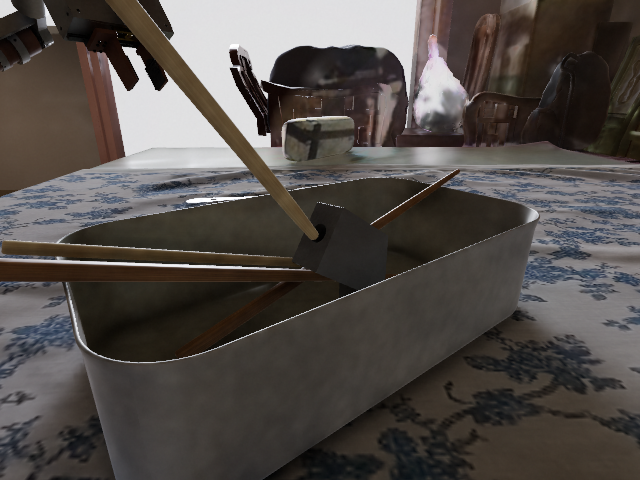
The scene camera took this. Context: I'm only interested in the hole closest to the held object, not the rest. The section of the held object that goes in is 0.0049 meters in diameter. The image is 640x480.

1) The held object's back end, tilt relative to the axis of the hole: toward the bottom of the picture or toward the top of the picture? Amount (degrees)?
17 degrees up

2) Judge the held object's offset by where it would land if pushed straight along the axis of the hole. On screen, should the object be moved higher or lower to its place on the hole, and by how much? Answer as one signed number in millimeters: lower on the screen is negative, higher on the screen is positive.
+1.8 mm

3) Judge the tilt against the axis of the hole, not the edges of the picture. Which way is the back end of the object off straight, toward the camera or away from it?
Toward the camera, by 3°.

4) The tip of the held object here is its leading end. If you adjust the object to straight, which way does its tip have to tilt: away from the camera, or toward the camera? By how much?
Toward the camera, 3 degrees

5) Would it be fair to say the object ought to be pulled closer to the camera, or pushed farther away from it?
pushed
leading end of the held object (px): x=314, y=236
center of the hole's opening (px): x=318, y=233
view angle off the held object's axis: 48 degrees
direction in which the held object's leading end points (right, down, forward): [0.46, 0.57, 0.68]
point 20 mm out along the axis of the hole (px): x=281, y=213
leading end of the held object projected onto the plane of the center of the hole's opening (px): x=323, y=241
